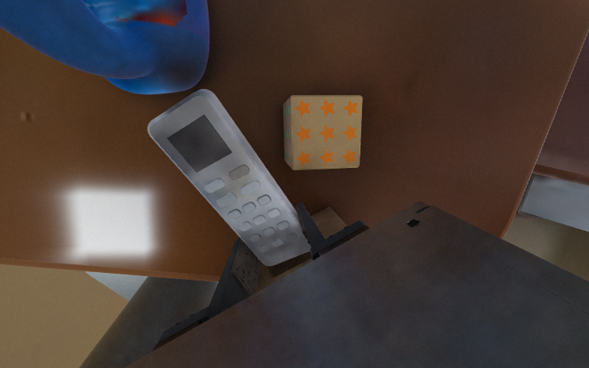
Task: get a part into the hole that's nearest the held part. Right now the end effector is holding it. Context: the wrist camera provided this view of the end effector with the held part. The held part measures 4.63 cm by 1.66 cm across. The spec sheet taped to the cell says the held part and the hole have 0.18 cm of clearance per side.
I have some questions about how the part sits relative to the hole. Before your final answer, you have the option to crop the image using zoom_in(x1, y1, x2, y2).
zoom_in(120, 0, 450, 330)
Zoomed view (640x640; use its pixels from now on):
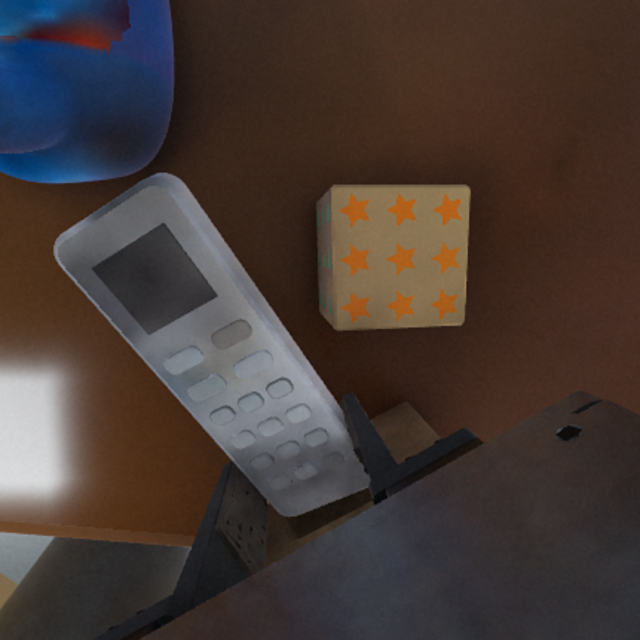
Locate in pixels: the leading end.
[332, 491]
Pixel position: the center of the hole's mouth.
[337, 503]
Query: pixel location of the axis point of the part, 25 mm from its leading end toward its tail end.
[302, 452]
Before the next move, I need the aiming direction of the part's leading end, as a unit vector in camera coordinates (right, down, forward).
[0.48, 0.75, 0.45]
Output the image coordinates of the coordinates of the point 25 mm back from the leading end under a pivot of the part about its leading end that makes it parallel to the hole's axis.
[306, 443]
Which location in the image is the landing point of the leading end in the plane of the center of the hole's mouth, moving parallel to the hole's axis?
[336, 497]
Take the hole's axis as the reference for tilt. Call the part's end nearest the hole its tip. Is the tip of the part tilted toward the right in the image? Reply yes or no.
yes
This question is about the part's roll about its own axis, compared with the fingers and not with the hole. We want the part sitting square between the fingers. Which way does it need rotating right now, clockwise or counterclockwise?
It needs rotating counterclockwise, by 12°.
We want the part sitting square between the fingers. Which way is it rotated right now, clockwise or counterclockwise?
Right now it's rotated clockwise, by 12°.
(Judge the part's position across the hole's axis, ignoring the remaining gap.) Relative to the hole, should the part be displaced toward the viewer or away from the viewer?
Toward the viewer
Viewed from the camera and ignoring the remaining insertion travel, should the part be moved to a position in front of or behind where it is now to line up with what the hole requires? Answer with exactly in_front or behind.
in_front
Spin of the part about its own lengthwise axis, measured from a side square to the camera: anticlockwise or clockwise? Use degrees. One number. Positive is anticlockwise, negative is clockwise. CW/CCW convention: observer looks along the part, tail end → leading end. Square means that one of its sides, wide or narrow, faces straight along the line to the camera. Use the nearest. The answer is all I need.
-27
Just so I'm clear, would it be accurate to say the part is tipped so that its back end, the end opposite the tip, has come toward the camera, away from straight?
Yes
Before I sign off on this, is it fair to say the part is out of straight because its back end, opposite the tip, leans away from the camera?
No
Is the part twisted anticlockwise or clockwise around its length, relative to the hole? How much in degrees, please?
15° clockwise
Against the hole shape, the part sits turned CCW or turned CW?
CW
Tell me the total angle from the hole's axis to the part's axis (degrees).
13
